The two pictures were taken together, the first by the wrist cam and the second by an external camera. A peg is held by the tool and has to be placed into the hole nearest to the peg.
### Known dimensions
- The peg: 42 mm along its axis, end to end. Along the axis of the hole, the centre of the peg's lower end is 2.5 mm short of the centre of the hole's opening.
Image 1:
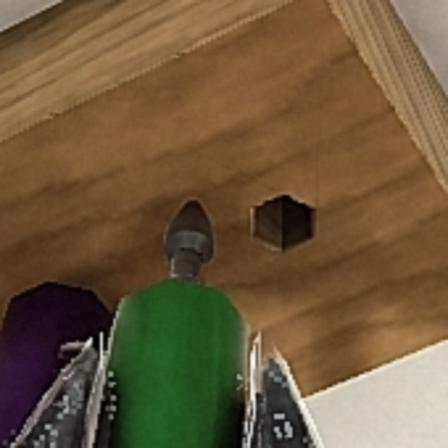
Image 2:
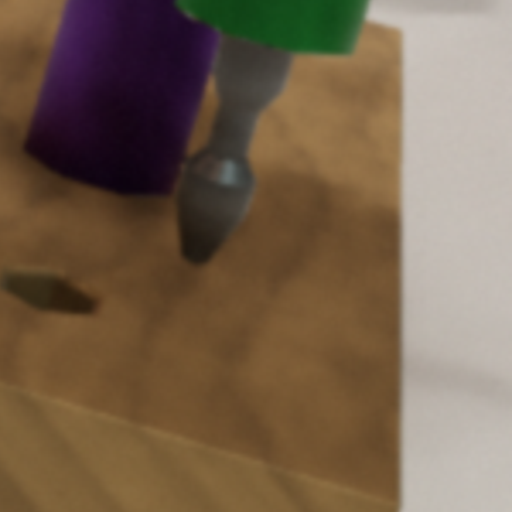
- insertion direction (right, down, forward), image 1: [-0.02, -0.45, 0.89]
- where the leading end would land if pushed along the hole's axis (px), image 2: [182, 297]
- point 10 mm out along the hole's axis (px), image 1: [282, 295]
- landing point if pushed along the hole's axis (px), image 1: [194, 189]
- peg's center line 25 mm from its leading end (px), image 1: [169, 413]
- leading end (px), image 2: [193, 261]
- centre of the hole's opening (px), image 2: [50, 289]
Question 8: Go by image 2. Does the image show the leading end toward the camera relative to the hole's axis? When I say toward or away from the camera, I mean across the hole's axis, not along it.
no
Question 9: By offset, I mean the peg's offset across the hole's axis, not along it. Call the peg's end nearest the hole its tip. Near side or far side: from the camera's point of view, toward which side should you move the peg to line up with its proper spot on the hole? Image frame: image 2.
Near side
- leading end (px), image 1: [193, 206]
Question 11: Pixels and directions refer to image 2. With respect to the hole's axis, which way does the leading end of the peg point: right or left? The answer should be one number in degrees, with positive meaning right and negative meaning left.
0
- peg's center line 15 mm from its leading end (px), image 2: [259, 40]
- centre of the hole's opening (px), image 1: [282, 224]
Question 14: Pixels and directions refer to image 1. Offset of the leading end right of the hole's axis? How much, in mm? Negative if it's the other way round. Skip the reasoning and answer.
-8.8
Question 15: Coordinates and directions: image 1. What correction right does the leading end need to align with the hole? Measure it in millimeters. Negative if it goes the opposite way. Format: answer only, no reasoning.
8.8
